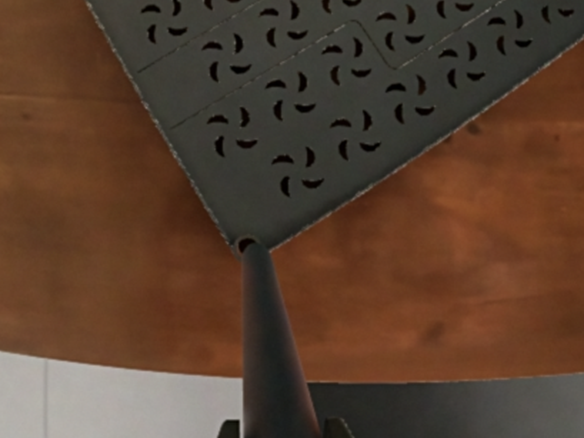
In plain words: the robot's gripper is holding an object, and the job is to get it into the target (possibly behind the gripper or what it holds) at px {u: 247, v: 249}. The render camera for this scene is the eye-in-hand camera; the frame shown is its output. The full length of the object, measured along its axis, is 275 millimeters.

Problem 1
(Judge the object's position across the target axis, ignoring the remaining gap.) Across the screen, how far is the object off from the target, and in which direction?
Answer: 4.5 mm to the right
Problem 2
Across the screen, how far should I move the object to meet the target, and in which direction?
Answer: 4.5 mm to the left
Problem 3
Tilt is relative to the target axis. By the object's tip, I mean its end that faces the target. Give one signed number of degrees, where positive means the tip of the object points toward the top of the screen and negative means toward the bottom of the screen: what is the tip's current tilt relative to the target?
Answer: 7.1
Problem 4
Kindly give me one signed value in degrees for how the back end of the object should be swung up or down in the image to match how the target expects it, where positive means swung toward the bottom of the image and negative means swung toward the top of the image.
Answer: -7.1°
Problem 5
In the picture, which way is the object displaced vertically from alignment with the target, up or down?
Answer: Down
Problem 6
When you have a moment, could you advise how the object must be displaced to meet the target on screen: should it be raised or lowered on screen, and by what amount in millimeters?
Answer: Raised, 2.2 mm
